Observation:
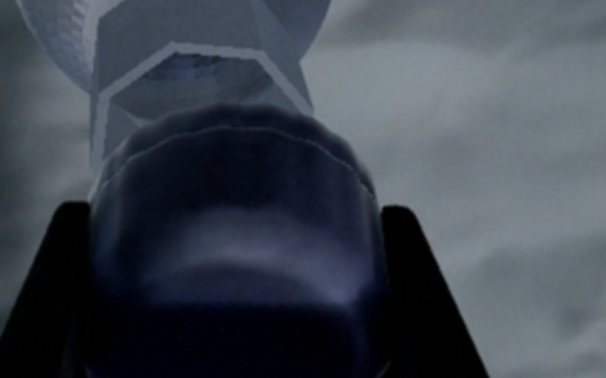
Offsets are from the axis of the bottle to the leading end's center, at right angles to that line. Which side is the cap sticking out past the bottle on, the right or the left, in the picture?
right
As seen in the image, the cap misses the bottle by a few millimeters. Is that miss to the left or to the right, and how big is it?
To the right, 2.6 mm
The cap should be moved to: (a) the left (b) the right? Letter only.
a
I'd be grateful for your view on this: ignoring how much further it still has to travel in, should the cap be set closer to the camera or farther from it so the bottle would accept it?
closer
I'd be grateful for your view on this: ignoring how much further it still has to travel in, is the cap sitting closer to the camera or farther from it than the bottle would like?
farther
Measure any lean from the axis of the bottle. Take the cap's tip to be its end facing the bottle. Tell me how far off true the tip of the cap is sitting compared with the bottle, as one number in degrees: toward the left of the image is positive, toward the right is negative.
-5°
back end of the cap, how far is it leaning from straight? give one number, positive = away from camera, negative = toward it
+5°
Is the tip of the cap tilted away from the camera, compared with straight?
No
